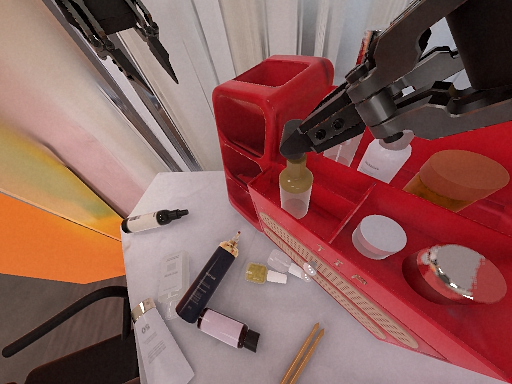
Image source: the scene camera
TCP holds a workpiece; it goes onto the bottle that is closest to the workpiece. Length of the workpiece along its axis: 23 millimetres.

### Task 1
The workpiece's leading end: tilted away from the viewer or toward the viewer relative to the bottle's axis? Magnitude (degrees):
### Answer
3° away

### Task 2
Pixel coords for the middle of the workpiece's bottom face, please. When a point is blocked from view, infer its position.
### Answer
(291,151)

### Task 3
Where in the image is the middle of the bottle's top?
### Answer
(296,157)

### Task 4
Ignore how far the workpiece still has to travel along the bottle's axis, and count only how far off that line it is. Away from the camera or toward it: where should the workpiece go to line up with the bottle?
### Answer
Toward it

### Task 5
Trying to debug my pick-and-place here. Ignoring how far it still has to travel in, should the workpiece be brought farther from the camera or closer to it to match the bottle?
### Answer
Closer

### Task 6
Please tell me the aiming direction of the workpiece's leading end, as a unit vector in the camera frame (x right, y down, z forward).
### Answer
[-0.05, 0.53, 0.84]

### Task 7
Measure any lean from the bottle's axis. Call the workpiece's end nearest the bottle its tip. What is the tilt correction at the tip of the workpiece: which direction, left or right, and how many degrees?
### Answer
Right, 13°

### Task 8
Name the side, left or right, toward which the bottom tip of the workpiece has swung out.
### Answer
left

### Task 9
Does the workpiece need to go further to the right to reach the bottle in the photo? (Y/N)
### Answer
Y

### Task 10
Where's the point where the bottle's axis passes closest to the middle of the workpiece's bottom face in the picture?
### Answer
(296,153)

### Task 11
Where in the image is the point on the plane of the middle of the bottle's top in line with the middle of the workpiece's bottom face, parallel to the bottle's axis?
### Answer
(291,155)
